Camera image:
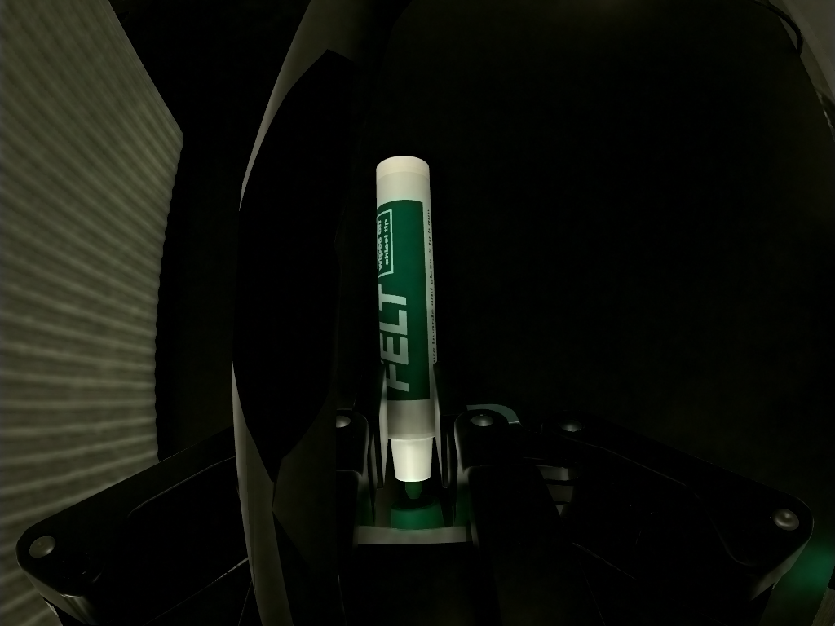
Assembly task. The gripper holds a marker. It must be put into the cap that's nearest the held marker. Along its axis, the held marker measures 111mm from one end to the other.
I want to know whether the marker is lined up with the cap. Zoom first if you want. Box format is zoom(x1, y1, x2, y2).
zoom(330, 360, 520, 550)
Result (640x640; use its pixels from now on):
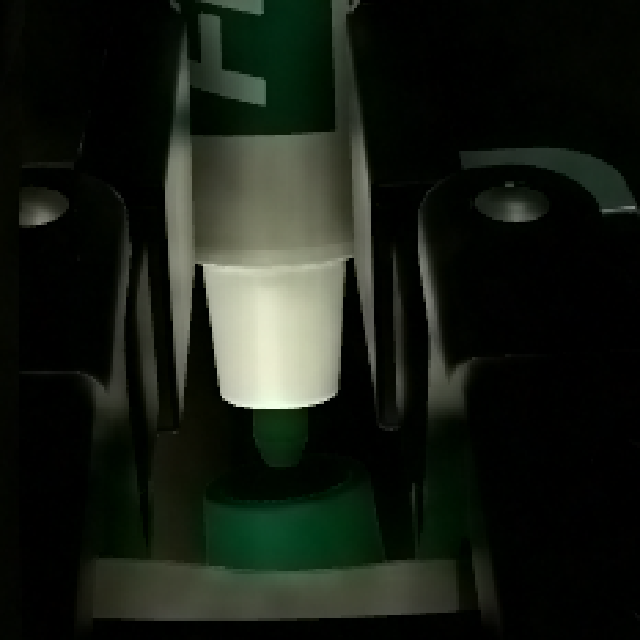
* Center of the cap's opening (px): (286, 477)
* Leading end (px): (282, 464)
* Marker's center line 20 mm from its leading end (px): (273, 262)
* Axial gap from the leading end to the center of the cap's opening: 2.1 mm
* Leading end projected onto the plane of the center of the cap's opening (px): (285, 484)
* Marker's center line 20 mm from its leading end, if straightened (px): (256, 262)

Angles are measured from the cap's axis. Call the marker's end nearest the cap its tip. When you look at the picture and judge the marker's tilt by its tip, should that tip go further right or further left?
The tip should go further right.

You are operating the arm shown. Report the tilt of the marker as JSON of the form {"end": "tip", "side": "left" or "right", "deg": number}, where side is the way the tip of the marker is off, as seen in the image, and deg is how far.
{"end": "tip", "side": "left", "deg": 4.6}

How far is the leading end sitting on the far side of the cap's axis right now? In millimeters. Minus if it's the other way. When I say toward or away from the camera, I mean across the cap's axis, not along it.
-2.0
